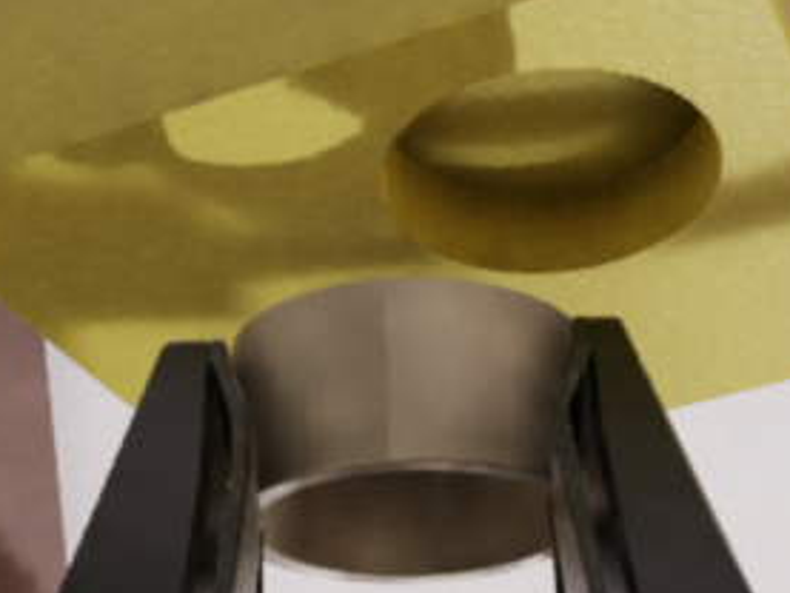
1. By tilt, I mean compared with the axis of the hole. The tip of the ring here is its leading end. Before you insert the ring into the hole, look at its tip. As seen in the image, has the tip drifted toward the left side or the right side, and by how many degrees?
The right side, 2 degrees
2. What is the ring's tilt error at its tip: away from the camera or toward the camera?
The tip is off by 6° toward the camera.
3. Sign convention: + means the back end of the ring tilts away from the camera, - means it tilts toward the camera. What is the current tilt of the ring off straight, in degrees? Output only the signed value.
+6
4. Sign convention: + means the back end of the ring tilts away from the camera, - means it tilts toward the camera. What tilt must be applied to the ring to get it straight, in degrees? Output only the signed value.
-6
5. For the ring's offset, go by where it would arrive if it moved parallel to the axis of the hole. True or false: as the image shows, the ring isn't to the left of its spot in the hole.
False
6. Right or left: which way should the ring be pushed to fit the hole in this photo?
It should be pushed to the right.
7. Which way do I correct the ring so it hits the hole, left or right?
right
